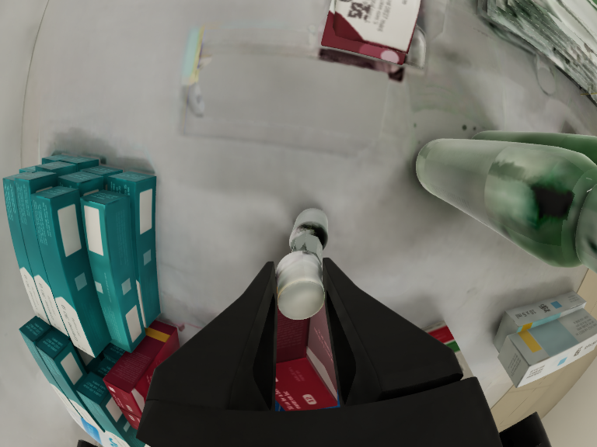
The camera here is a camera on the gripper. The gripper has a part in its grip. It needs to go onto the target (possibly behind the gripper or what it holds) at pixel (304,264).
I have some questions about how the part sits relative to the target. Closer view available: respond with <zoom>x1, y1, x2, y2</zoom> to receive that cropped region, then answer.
<zoom>250, 210, 360, 320</zoom>
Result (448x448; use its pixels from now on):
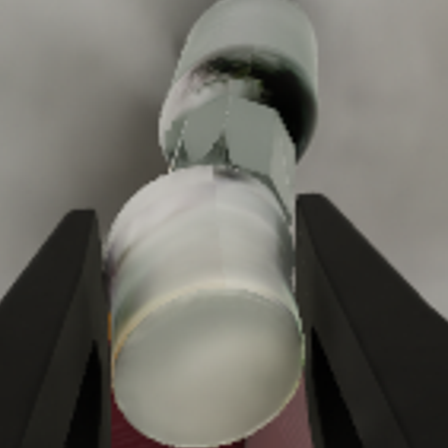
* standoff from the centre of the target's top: 10.0 mm
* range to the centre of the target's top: 13.5 cm
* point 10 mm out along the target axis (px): (215, 260)

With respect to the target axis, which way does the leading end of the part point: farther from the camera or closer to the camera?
farther

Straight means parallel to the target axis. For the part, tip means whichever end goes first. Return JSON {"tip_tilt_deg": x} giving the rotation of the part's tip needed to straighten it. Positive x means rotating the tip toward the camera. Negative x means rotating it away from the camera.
{"tip_tilt_deg": 6}
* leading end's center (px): (195, 247)
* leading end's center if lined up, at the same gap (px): (215, 260)

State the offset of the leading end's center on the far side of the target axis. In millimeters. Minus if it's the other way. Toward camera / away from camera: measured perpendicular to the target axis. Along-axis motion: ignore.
-1.2
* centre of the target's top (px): (222, 222)
